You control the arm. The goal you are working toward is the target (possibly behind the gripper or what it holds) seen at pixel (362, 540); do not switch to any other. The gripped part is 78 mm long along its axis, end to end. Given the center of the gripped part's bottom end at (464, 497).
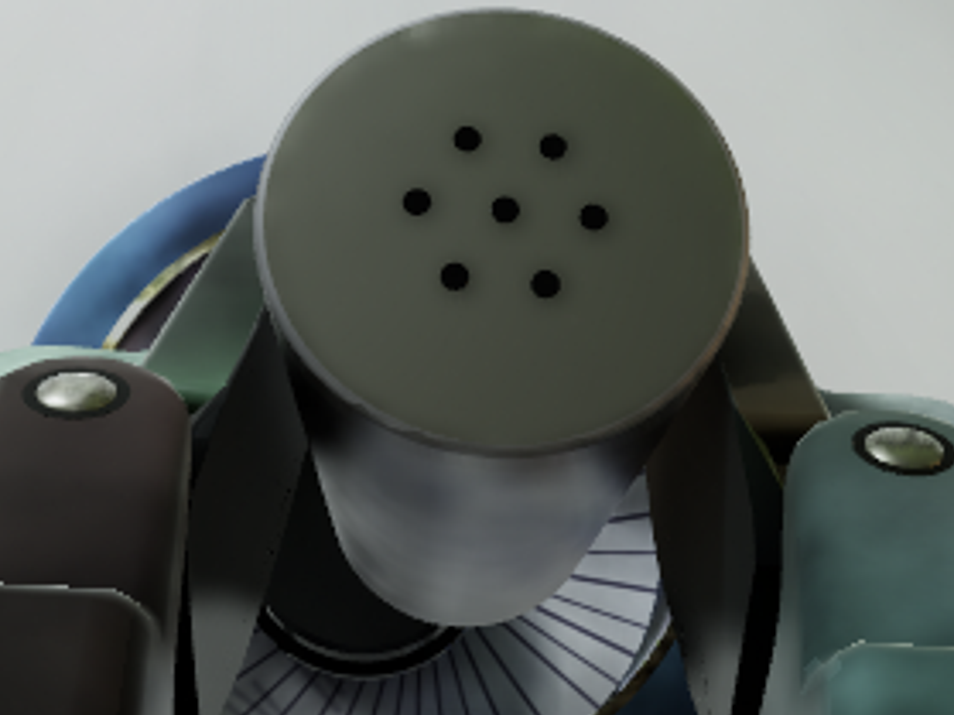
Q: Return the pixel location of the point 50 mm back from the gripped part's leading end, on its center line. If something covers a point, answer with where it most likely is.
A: (483, 360)
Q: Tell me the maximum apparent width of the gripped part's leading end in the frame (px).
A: 265 px
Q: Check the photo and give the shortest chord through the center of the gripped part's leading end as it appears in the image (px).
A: 251 px
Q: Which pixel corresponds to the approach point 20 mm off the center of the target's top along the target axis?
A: (359, 491)
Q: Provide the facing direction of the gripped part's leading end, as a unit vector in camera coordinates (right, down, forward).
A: [-0.07, 0.53, 0.84]
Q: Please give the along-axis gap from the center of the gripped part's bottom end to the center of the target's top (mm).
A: 13 mm
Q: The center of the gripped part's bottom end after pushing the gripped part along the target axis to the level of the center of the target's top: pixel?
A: (458, 526)
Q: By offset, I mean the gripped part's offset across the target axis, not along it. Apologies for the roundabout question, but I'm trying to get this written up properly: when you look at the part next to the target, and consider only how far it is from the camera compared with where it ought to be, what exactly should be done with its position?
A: Move it closer to the camera
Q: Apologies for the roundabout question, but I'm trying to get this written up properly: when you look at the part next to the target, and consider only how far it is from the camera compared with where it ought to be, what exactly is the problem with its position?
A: It's too far from the camera
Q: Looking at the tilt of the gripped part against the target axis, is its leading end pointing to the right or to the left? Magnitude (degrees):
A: Right, 1 degree
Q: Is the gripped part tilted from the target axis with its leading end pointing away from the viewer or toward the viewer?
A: Away
